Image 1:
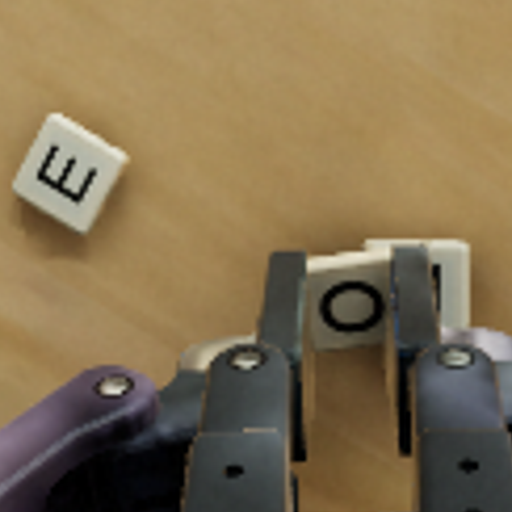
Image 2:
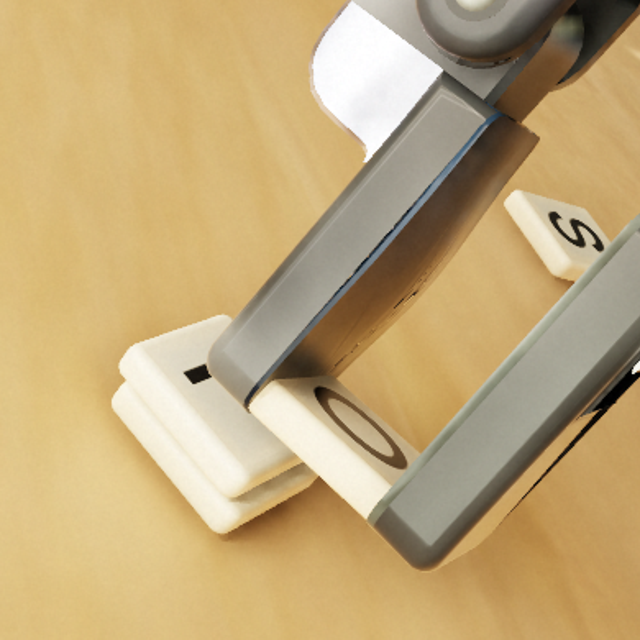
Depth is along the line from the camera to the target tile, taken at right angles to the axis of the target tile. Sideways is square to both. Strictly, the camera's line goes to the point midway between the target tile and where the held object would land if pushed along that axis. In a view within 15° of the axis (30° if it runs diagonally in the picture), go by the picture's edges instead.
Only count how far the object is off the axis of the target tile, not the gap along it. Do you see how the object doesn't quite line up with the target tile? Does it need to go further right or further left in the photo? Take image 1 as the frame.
It needs to go further right.
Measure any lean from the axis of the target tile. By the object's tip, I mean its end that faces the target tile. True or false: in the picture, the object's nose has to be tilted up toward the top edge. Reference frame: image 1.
False
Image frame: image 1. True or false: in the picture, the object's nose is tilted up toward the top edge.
True
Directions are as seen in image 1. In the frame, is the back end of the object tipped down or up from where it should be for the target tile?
down
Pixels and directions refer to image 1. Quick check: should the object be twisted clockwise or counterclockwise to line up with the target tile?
clockwise
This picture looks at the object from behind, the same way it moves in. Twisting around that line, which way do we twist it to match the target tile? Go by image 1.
Clockwise.
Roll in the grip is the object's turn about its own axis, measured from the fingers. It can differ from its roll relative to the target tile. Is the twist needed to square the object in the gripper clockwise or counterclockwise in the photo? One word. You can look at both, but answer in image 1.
clockwise
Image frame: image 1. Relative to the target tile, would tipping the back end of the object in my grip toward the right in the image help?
No
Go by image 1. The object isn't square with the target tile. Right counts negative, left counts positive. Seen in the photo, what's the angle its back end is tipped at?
-5°
